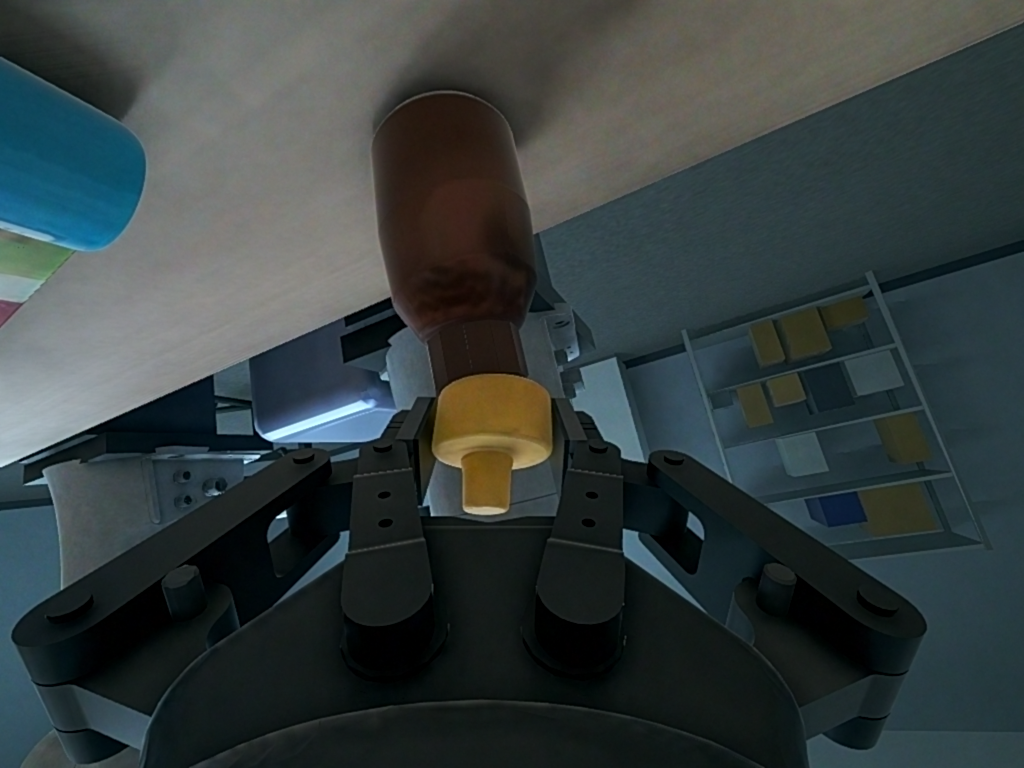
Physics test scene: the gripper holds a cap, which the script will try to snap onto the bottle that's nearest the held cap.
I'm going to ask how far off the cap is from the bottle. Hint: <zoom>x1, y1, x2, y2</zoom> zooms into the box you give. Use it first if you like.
<zoom>380, 340, 590, 550</zoom>
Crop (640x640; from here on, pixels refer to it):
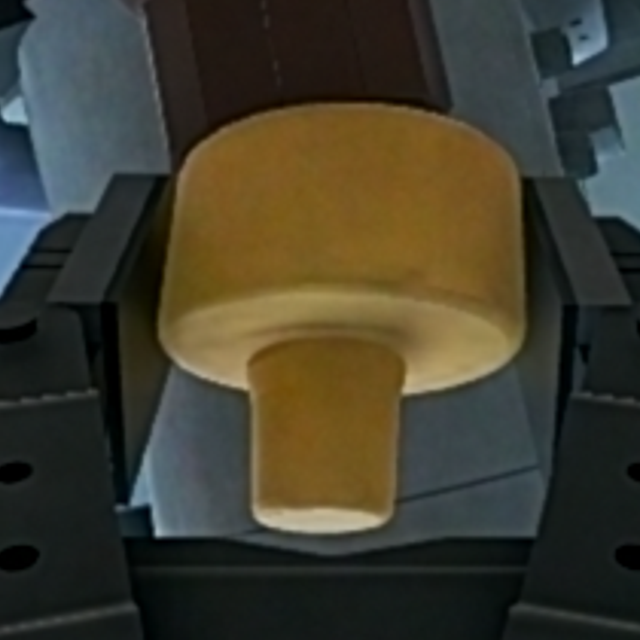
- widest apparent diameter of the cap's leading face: 338 px
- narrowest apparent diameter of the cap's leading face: 144 px
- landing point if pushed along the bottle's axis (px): (339, 128)
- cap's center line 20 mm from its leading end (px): (348, 340)
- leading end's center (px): (350, 177)

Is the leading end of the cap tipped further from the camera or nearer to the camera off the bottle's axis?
further

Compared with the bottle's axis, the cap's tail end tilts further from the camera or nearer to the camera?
nearer
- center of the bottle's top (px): (310, 139)
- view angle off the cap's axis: 64.9°
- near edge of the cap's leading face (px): (344, 97)
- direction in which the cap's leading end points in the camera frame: [-0.01, -0.89, 0.45]

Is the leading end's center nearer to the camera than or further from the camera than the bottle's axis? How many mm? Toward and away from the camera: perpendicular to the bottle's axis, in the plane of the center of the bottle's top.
2.3 mm nearer

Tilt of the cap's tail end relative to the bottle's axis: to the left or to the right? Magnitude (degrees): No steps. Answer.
11.3° left
